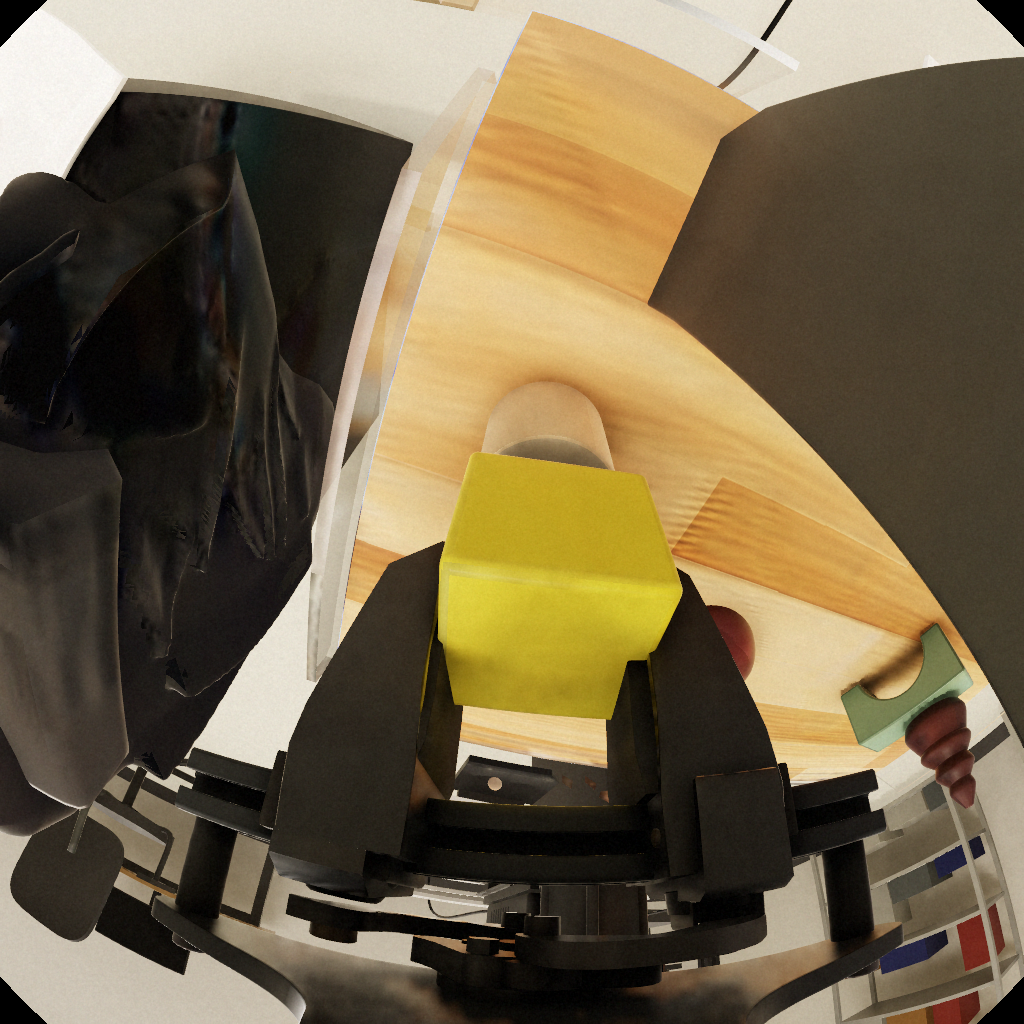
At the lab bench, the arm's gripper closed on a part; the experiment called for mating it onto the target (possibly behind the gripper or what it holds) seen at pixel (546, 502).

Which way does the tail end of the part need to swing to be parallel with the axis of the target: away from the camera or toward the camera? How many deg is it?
Away, 1°
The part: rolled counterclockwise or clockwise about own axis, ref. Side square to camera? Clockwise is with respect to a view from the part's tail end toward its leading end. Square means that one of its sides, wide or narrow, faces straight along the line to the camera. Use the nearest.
Clockwise
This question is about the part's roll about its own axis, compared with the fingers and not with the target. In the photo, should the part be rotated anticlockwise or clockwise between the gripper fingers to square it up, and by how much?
It should be rotated 8° anticlockwise between the fingers.
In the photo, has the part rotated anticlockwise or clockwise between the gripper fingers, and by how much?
It has rotated 8° clockwise between the fingers.
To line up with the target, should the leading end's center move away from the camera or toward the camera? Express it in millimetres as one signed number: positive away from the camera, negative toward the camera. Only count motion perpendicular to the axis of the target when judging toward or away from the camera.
0
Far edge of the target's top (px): (546, 558)
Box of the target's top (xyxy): [472, 436, 619, 558]
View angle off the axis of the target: 34°
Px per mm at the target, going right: 5.1
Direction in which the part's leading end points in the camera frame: [0.06, -0.56, 0.83]
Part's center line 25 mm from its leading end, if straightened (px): (546, 642)
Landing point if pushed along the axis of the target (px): (546, 502)
